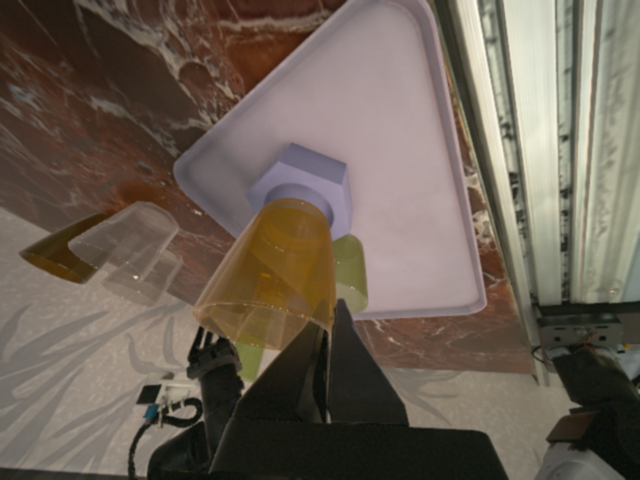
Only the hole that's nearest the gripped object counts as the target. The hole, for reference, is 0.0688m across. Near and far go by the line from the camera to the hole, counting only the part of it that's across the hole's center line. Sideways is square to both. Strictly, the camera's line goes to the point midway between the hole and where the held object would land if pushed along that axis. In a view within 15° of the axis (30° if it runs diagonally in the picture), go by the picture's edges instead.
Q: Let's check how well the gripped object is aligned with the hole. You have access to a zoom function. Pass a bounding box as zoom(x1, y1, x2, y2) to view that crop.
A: zoom(140, 150, 380, 390)
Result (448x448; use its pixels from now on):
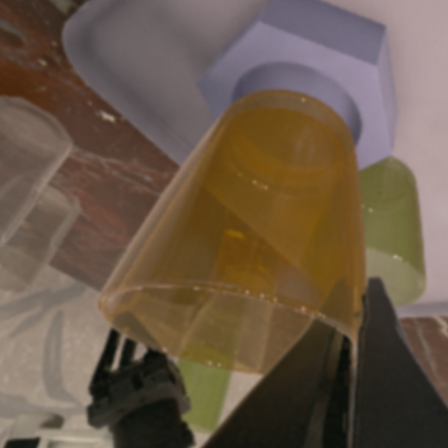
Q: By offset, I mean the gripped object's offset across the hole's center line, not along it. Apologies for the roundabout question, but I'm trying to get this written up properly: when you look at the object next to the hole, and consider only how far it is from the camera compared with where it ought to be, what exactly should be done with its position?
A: Move it farther from the camera
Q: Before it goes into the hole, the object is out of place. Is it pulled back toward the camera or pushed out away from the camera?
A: Pulled back
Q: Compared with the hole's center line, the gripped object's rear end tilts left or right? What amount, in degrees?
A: 6° right
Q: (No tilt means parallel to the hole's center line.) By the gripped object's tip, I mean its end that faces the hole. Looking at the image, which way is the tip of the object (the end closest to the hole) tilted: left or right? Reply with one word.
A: left
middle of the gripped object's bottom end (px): (289, 138)
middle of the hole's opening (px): (295, 120)
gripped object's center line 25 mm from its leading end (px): (278, 179)
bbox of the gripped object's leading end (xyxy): [226, 87, 351, 178]
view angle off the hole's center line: 44°
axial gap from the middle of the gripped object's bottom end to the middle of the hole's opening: 19 mm
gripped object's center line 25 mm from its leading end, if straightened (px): (272, 177)
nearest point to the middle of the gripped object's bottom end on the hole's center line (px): (285, 145)
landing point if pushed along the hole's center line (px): (299, 113)
